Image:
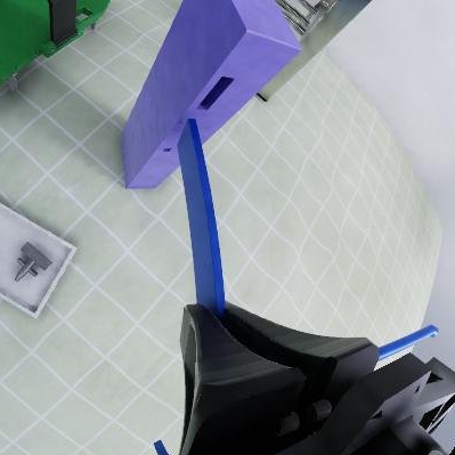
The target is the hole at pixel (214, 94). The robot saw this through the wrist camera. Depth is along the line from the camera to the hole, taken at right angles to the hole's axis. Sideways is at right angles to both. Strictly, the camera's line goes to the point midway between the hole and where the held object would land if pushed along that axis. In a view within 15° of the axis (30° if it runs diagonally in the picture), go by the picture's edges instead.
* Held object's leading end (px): [185, 132]

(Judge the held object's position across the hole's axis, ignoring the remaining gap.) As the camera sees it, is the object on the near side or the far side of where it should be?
the far side

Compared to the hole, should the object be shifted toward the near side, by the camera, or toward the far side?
Toward the near side, 23.6 mm.

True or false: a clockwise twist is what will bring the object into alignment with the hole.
True

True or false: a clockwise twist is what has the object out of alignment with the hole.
False
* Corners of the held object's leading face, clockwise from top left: [187, 118], [195, 118], [183, 144], [176, 144]

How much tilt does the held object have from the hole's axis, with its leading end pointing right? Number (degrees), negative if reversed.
-1.3
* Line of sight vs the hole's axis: 58.5°
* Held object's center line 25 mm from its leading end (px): [194, 176]
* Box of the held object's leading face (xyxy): [176, 118, 195, 144]
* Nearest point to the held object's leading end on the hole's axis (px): [216, 102]
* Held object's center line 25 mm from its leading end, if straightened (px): [193, 179]

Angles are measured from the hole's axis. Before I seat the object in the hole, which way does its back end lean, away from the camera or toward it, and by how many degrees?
Toward the camera, by 7.4 degrees.
